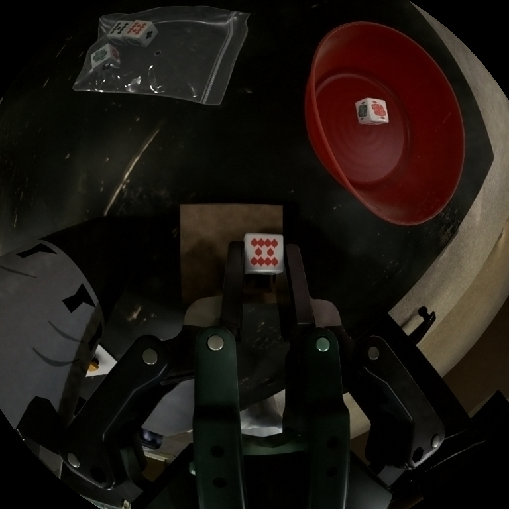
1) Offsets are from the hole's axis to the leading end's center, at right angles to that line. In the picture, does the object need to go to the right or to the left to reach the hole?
It needs to go to the left.

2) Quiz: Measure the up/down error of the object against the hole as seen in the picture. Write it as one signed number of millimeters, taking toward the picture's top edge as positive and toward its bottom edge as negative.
+9.8 mm

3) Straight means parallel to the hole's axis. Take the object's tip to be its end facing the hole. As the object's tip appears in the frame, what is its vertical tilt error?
Tip tilted down
